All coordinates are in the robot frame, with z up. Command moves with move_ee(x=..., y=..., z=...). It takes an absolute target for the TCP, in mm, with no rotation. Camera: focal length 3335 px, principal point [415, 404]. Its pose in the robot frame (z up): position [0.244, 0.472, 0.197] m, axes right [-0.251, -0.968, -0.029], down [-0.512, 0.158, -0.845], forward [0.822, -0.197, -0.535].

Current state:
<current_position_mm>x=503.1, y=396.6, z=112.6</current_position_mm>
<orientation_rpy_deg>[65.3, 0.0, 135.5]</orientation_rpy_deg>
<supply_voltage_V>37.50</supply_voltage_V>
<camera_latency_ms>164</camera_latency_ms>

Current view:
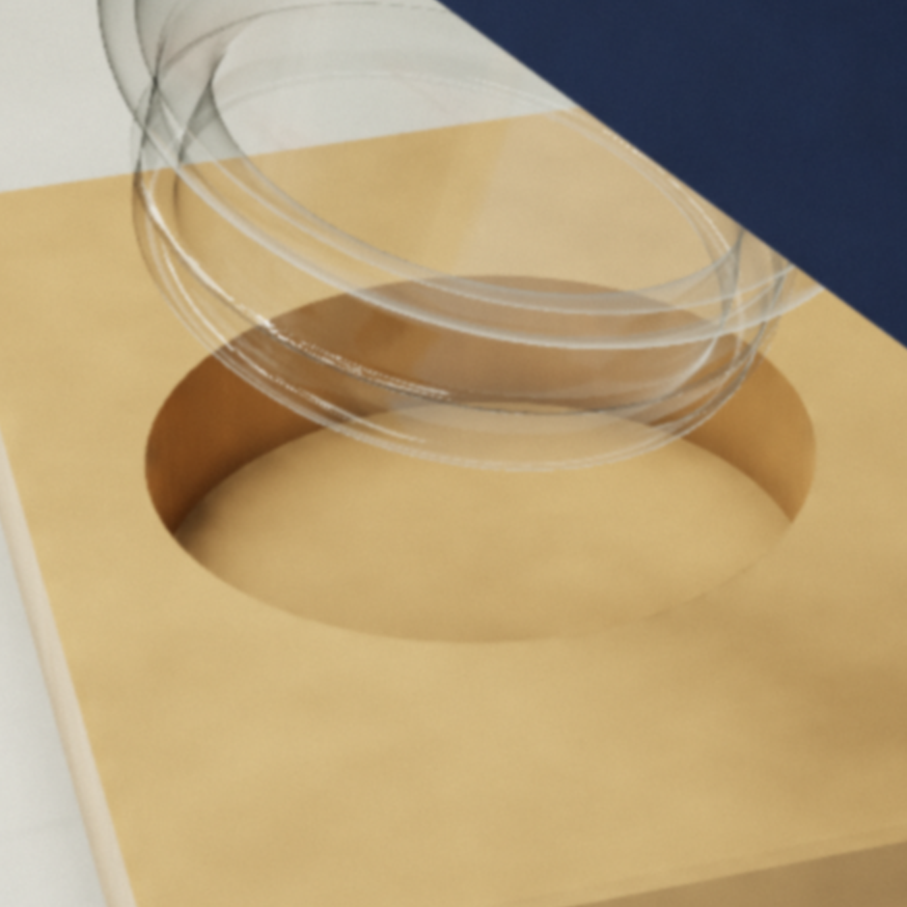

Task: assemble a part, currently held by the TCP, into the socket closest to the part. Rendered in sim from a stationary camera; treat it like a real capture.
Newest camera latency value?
164 ms

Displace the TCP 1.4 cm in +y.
move_ee(x=503.1, y=410.6, z=112.6)

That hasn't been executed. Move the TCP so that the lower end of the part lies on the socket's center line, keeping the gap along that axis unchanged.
move_ee(x=501.3, y=394.2, z=112.6)
